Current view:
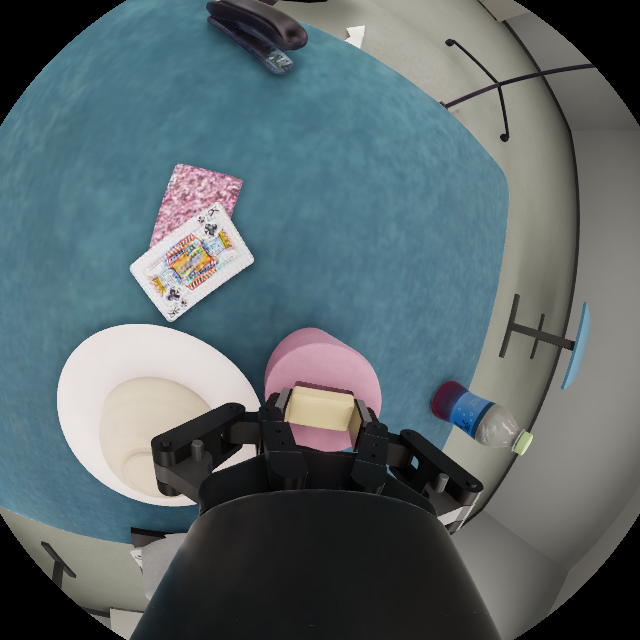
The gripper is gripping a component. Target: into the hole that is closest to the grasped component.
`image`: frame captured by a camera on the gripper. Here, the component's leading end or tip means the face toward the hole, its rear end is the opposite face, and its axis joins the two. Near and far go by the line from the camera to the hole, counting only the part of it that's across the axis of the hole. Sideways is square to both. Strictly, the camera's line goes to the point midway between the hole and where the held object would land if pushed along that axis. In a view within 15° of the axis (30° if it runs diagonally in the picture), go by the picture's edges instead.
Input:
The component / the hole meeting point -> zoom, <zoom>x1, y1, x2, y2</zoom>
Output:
<zoom>260, 350, 370, 460</zoom>
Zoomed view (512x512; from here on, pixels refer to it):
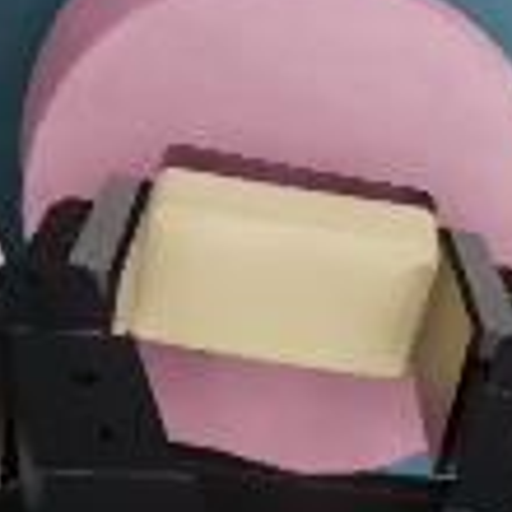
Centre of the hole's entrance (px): (284, 242)
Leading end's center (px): (284, 247)
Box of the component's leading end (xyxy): [140, 159, 434, 326]
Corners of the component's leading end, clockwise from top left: (158, 159), (434, 204), (401, 326), (140, 284)
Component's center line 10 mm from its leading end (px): (281, 283)
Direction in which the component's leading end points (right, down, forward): [0.04, -0.25, 0.97]
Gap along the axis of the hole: 9.0 mm
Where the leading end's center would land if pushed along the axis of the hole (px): (292, 227)
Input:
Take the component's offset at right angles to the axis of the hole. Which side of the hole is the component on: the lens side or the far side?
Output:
the lens side
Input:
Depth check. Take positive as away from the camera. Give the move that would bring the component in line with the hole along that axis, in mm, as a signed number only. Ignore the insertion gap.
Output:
+3.0
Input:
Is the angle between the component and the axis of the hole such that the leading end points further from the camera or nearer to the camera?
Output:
Nearer
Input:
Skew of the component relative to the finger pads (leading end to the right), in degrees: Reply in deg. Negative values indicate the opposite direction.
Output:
0
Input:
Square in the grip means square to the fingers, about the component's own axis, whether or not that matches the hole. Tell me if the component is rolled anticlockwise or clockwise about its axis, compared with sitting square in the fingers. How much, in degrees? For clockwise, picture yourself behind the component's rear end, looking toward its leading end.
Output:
0°
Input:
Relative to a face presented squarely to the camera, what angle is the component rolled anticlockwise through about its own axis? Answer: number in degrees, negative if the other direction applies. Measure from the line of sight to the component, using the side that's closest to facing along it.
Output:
-6
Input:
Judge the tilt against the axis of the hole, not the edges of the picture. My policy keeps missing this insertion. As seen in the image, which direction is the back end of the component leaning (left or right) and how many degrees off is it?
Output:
Right, 10 degrees
